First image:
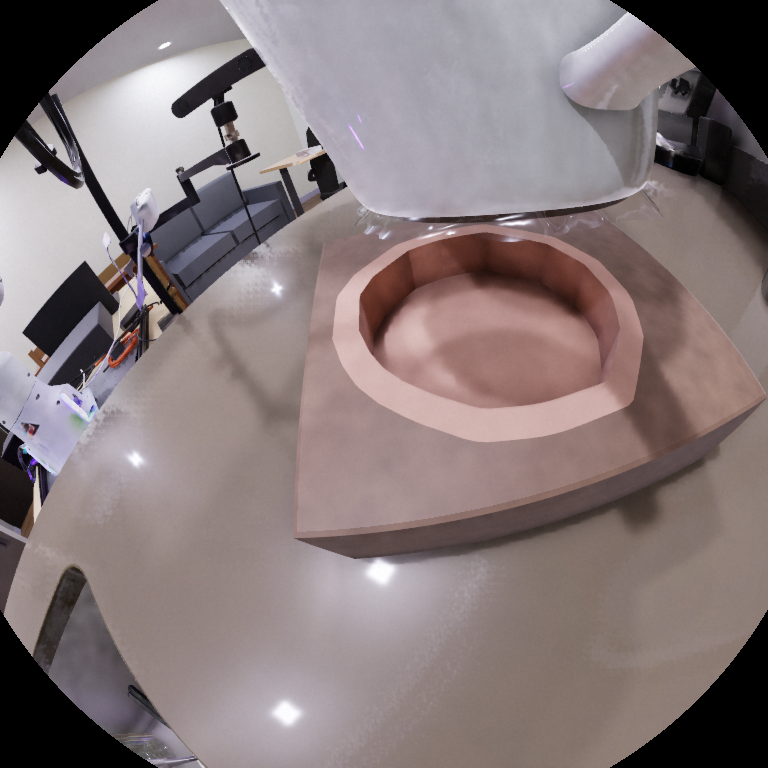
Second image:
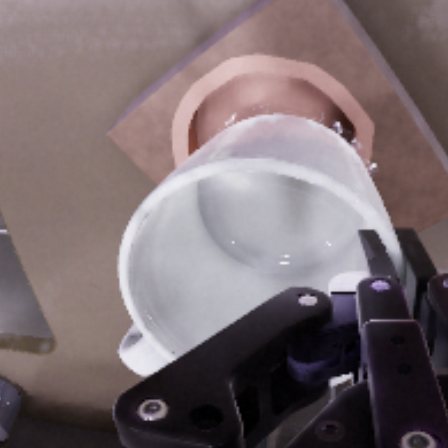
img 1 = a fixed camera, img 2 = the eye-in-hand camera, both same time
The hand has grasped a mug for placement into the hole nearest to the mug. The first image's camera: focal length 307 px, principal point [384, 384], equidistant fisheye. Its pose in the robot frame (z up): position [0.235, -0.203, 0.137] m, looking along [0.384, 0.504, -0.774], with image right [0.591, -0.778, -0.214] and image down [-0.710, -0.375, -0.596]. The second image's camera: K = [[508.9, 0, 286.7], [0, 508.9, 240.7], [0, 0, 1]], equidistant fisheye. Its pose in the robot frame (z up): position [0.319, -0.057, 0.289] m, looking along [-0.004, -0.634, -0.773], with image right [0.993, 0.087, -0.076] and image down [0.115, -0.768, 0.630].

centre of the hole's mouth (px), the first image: [492, 292]
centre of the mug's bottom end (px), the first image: [504, 178]
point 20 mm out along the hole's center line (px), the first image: [492, 231]
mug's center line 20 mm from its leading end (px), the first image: [487, 104]
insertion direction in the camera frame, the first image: [0.21, 0.60, 0.77]
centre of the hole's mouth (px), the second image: [270, 153]
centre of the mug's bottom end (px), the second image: [282, 196]
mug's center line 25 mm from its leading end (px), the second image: [276, 225]
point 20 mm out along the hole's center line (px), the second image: [266, 176]
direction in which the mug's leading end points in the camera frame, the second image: [0.08, -0.52, 0.85]
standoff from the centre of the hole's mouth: 33 mm
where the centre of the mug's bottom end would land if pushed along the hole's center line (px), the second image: [288, 157]
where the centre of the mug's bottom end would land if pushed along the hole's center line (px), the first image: [504, 279]

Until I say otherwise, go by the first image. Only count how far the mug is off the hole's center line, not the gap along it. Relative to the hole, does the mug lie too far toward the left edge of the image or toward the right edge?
It lies too far toward the right edge.

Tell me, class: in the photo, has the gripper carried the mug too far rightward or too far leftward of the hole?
It has carried it too far rightward.

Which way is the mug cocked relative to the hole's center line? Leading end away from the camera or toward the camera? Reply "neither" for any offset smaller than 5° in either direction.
neither

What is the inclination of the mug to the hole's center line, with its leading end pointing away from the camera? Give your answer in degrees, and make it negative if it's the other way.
-2

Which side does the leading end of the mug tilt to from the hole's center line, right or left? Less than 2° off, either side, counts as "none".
right

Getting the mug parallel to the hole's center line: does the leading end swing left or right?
left

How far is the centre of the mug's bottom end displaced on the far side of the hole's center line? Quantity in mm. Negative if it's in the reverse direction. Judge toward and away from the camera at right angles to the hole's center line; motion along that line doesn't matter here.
+7

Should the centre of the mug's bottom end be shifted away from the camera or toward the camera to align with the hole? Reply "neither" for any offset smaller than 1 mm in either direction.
toward

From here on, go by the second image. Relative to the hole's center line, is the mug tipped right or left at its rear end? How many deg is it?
left, 2°

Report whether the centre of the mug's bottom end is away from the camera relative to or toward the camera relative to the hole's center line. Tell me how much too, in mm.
0 mm
